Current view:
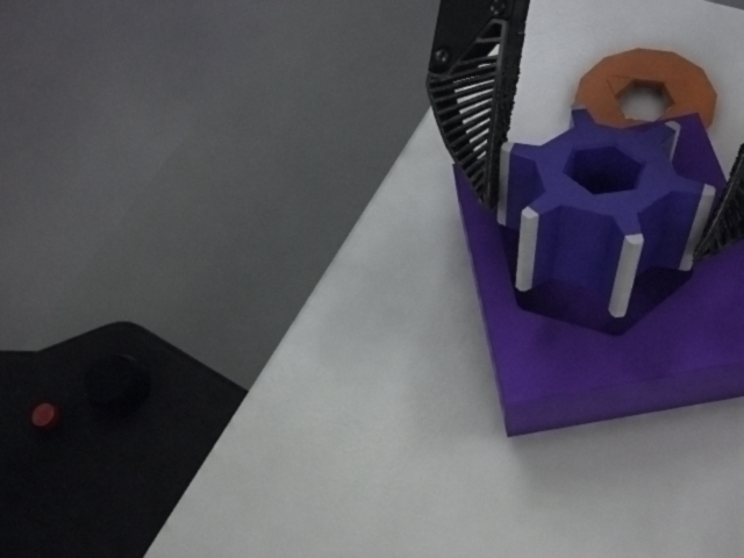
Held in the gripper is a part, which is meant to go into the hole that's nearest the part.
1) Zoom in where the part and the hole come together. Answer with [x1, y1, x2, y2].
[364, 40, 744, 420]
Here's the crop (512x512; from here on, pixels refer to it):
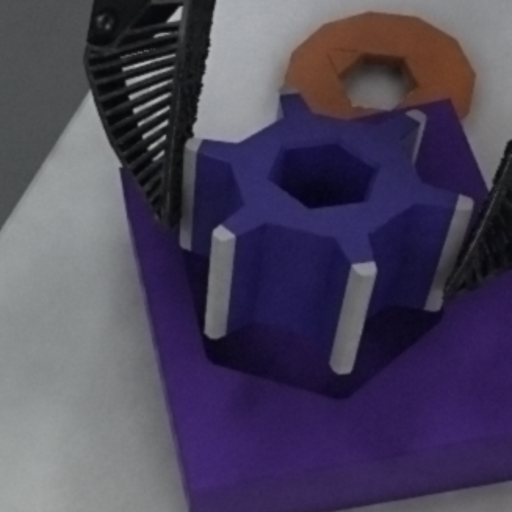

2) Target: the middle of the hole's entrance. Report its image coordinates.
(308, 281)

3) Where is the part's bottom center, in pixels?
(305, 273)

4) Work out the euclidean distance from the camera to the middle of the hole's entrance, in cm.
32.1 cm

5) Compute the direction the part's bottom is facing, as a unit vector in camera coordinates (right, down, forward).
[0.08, 0.65, 0.75]

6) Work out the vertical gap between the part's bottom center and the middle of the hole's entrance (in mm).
14.3

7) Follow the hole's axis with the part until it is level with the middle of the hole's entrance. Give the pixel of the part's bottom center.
(302, 298)

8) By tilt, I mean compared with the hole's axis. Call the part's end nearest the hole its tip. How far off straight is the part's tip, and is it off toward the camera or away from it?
14°, toward the camera

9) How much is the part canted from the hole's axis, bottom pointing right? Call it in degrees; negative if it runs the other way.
-2

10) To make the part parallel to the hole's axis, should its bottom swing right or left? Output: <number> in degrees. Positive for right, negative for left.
2

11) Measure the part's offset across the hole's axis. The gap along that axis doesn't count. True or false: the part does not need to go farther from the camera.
False
